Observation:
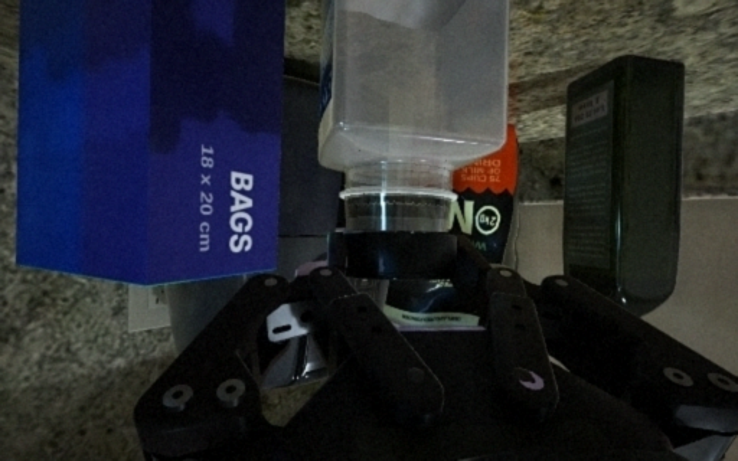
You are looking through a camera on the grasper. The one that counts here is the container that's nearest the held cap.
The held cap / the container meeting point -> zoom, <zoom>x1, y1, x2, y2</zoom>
<zoom>300, 160, 500, 360</zoom>
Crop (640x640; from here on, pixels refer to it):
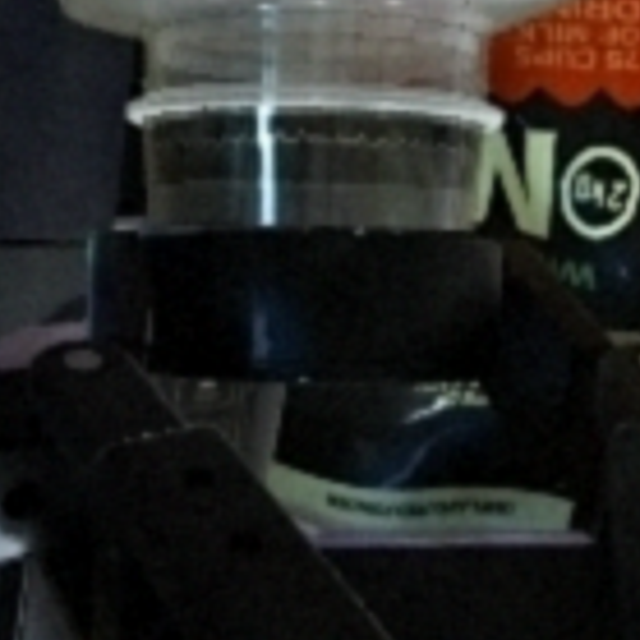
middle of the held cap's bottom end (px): (313, 241)
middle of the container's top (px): (309, 226)
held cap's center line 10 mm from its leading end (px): (312, 308)
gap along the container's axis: 0.0023 m
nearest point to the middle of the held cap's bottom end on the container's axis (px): (309, 241)
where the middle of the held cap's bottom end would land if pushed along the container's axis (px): (314, 226)
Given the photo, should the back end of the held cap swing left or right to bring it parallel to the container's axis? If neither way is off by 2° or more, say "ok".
ok
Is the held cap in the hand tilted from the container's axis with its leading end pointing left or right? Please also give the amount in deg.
left, 1°
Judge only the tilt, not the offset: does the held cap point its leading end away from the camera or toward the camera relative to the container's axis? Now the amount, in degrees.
away, 3°
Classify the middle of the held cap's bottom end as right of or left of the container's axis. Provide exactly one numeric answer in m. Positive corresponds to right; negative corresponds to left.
+0.0007
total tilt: 3°
